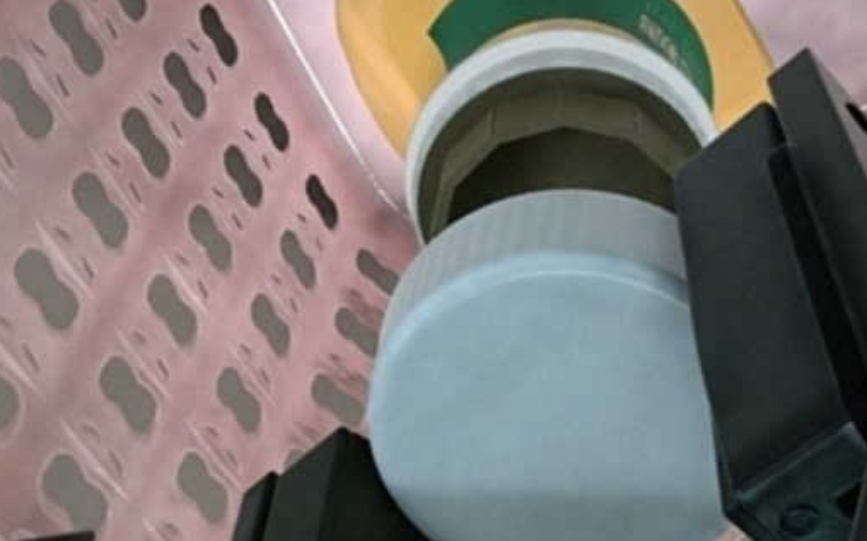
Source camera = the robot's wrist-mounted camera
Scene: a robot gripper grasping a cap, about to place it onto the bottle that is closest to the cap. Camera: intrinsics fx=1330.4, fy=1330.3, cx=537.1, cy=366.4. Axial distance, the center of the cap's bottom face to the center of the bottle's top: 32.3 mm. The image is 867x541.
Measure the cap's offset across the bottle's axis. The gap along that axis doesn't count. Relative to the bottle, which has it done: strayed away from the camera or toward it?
toward

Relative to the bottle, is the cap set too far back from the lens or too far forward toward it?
Too far forward toward the lens, 3.9 mm.

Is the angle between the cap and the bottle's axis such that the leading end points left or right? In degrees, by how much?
Right, 3.6°

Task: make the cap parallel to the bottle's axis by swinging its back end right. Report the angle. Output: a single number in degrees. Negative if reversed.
3.6

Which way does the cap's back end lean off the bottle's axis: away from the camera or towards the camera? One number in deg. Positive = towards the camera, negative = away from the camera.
3.8

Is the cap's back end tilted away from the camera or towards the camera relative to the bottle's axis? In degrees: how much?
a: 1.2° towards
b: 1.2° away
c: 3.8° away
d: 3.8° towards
d

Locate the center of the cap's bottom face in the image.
(573, 366)

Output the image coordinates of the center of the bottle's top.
(566, 241)

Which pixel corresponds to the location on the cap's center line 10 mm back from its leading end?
(569, 422)

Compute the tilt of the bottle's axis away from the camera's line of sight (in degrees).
29.6°

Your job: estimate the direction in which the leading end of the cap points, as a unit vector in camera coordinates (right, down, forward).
[0.06, -0.52, 0.85]

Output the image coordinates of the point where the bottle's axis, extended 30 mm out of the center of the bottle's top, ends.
(573, 385)

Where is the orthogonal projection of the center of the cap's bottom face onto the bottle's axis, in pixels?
(574, 398)

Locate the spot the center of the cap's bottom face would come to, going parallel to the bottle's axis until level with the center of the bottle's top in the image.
(566, 213)
